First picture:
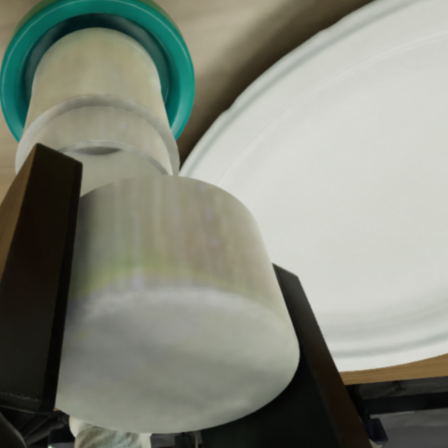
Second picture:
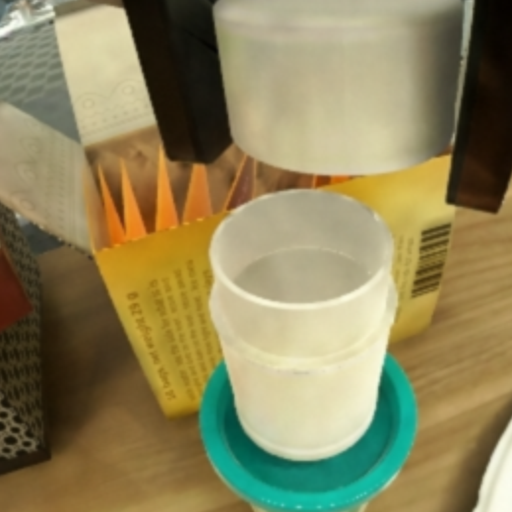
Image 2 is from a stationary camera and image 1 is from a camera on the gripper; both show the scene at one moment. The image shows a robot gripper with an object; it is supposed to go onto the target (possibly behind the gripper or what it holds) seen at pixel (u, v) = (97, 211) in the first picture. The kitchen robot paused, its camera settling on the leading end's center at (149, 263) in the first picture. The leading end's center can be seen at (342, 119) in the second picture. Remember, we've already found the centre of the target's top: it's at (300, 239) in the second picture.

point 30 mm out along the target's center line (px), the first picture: (96, 347)
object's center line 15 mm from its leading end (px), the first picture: (157, 347)
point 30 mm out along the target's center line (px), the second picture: (288, 57)
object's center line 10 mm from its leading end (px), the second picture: (340, 56)
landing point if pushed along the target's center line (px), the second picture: (342, 215)
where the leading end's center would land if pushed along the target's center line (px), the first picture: (142, 191)

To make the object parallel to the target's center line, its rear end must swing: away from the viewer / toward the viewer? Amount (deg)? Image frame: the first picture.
0°

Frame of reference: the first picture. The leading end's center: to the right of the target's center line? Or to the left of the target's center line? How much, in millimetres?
8 mm right

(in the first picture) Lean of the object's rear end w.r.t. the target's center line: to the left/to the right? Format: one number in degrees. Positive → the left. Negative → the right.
1

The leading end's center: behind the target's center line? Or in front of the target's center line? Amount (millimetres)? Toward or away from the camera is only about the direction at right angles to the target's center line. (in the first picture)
4 mm in front

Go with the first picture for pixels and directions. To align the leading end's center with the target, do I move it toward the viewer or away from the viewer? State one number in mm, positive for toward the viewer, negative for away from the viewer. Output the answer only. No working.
-4

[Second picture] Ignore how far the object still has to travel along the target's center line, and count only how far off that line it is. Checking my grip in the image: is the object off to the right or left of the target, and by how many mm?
Right, 7 mm

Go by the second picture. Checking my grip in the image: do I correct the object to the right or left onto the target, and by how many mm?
Left, 7 mm
